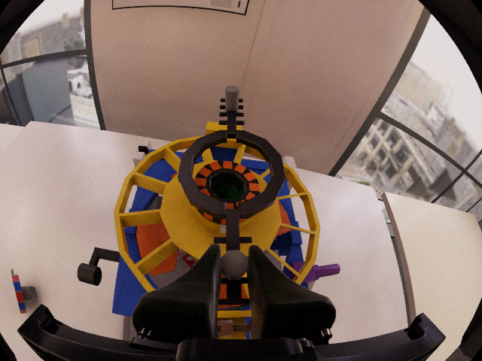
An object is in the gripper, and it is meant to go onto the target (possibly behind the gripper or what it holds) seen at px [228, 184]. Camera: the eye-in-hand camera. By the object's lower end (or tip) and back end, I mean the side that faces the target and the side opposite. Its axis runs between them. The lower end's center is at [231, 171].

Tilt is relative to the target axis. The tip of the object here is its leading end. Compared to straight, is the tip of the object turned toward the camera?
No
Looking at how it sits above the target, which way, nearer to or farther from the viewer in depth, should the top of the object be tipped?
Away from the viewer
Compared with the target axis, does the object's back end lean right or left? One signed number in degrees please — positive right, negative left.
-8
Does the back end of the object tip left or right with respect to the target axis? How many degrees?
8 degrees left
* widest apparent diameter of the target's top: 68 px
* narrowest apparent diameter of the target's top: 52 px
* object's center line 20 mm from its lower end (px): [232, 155]
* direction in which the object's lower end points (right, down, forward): [-0.06, 0.55, 0.83]
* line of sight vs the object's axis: 36 degrees
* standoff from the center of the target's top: 18 mm
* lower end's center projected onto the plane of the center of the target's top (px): [228, 184]
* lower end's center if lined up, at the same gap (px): [231, 171]
